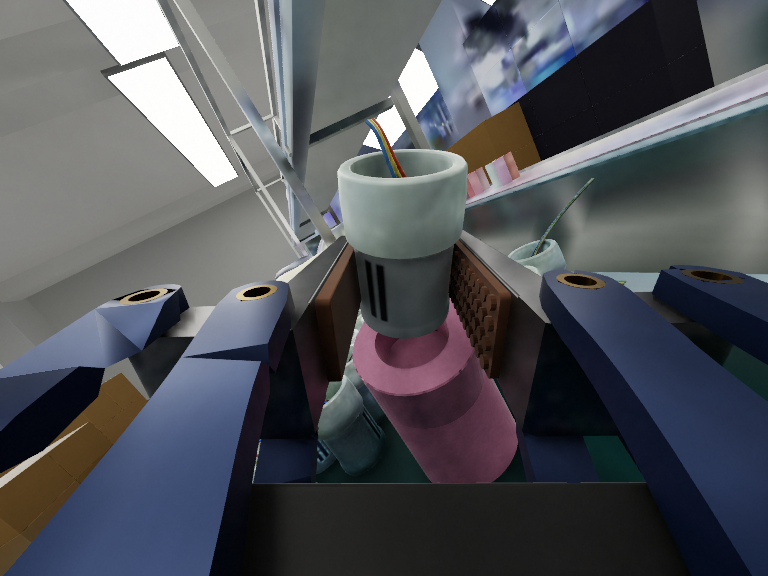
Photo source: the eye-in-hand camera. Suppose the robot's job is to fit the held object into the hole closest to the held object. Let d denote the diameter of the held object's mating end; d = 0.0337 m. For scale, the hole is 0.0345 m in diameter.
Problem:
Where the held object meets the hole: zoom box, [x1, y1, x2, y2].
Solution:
[200, 50, 650, 500]
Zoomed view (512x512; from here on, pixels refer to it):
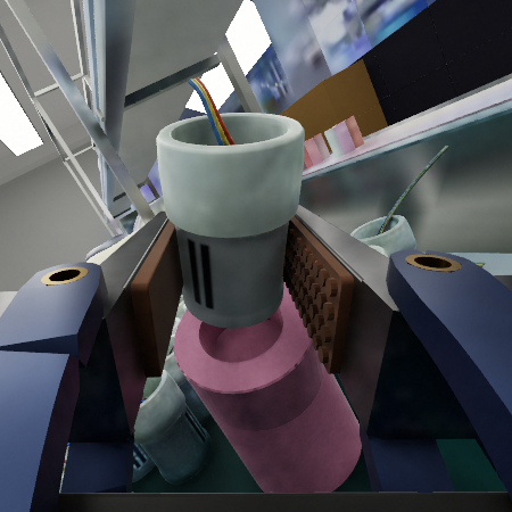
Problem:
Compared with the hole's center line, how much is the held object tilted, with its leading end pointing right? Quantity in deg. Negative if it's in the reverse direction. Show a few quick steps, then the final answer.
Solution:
Leading end at [232, 291]
50 mm back along its center line: [229, 138]
If it were straight, that would be at [175, 149]
The difference has a component of 53.7 px right
At about 4.1 px/mm, that's 53.7 / 4.1 = 13.1 mm
Its back end leans asin(13.1 / 50) = 15° that way, so its leading end points left
Answer: -15
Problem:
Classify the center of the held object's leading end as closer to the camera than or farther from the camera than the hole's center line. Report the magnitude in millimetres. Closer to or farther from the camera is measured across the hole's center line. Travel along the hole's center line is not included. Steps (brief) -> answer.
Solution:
Leading end at [232, 291], hole at [239, 324]
Gap along the axis ≈ 21.7 mm
Pushed straight in, it lands at [248, 331]
Its miss has a component of 9.6 px closer to the camera
Scale that way ≈ 1.94 px/mm
Offset = 9.6 / 1.94 = 4.9 mm
Answer: Closer, 4.9 mm
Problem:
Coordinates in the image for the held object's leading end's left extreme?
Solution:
[183, 301]
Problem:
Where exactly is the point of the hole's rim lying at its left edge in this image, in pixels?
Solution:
[199, 340]
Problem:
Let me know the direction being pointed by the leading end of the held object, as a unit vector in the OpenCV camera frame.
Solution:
[0.06, 0.79, 0.61]
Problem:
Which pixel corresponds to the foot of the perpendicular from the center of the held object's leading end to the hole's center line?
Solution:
[223, 285]
